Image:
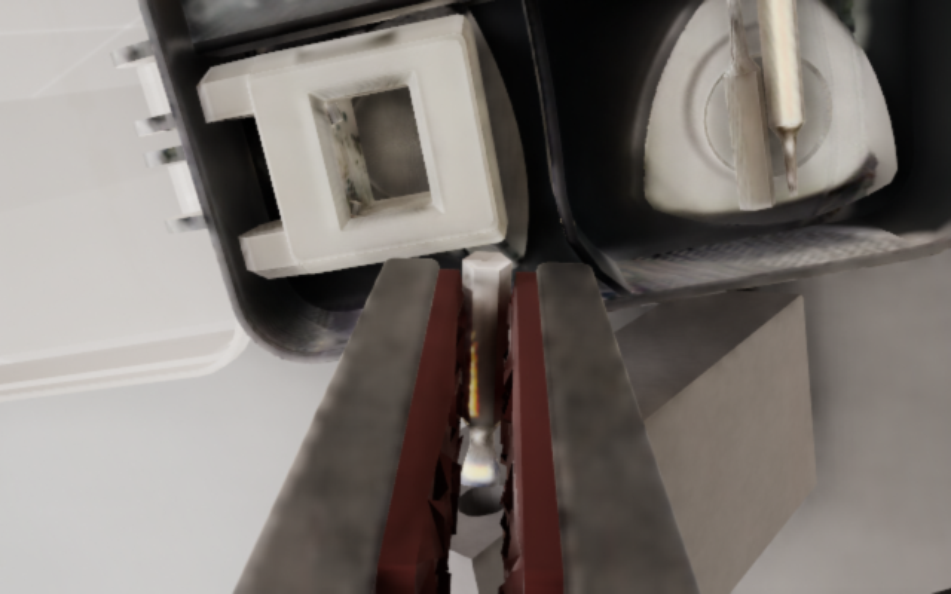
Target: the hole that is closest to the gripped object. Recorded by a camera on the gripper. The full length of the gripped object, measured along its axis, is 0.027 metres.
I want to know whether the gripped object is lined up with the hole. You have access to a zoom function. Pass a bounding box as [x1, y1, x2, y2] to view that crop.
[300, 210, 640, 550]
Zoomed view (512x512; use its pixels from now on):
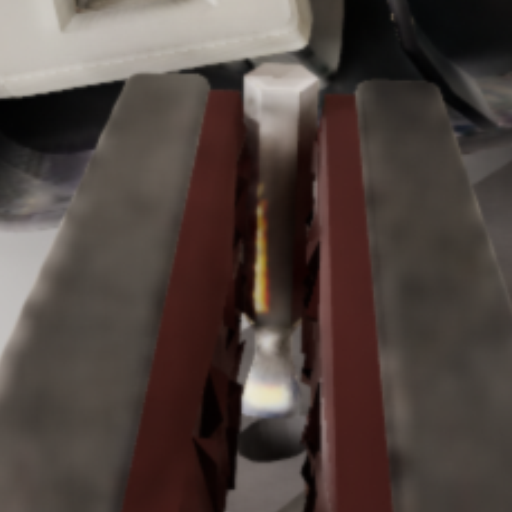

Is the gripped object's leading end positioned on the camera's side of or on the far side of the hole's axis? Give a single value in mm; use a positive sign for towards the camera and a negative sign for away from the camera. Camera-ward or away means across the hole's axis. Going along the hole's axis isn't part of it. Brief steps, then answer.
Leading end at (271,414), hole at (277,437)
Gap along the axis ≈ 1.8 mm
Pushed straight in, it lands at (276,436)
Its miss has a component of 1.0 px away from the camera
Scale that way ≈ 7.24 px/mm
Offset = 1.0 / 7.24 = 0.1 mm
=> -0.1

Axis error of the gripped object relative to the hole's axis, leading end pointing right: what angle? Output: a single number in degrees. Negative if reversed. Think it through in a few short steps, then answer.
Leading end at (271,414)
20 mm back along its center line: (278,178)
If it were straight, that would be at (216,157)
The difference has a component of 54.9 px right
At about 15.08 px/mm, that's 54.9 / 15.08 = 3.6 mm
Its tail end leans asin(3.6 / 20) = 10° that way, so its leading end points left
=> -10

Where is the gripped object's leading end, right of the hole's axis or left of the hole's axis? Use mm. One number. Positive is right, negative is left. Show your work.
Leading end at (271,414), hole at (277,437)
Gap along the axis ≈ 1.8 mm
Pushed straight in, it lands at (276,436)
Its miss has a component of 0.4 px left
Scale that way ≈ 13.65 px/mm
Offset = 0.4 / 13.65 = 0.0 mm
=> 0.0

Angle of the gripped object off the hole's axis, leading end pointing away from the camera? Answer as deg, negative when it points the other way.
14

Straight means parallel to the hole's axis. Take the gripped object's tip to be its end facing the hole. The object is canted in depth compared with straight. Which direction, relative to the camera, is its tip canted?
Away from the camera

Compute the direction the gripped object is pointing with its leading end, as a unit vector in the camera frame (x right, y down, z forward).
[-0.02, 0.88, 0.47]
